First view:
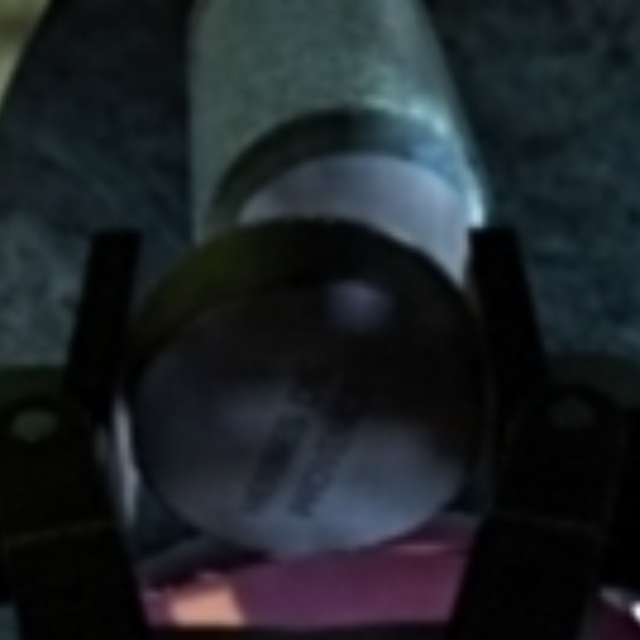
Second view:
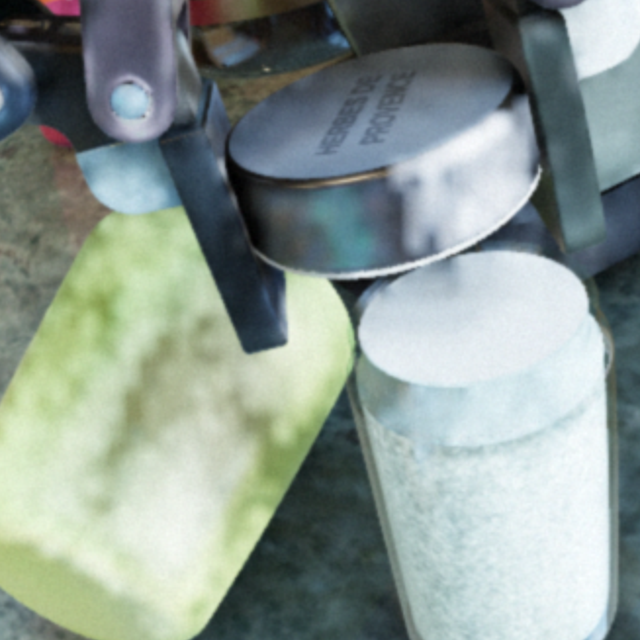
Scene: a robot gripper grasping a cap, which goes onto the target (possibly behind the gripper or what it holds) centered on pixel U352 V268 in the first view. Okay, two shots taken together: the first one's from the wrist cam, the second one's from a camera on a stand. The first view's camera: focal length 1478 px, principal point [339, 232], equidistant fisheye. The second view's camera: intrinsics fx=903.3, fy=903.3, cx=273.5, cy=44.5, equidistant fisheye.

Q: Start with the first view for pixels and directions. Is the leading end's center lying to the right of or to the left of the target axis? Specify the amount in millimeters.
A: 8.2 mm left

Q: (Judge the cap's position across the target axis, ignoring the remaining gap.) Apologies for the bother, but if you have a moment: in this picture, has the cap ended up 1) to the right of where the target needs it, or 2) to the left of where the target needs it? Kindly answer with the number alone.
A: 2

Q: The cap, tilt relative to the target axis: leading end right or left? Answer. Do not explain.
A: Right

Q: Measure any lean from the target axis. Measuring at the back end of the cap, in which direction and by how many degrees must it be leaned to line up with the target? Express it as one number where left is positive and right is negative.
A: -3.2°

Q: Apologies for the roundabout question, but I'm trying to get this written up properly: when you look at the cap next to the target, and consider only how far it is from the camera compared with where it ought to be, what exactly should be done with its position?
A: Move it farther from the camera

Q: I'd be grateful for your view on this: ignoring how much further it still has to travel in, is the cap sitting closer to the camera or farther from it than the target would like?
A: closer
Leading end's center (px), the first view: [304, 359]
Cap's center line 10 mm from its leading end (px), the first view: [305, 409]
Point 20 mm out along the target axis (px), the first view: [368, 355]
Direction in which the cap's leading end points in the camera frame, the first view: [-0.04, -0.55, 0.83]
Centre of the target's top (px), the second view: [471, 307]
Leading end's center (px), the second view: [392, 191]
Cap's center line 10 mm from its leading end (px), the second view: [376, 131]
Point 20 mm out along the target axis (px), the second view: [453, 198]
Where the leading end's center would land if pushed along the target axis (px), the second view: [417, 313]
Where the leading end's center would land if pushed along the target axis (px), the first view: [291, 261]
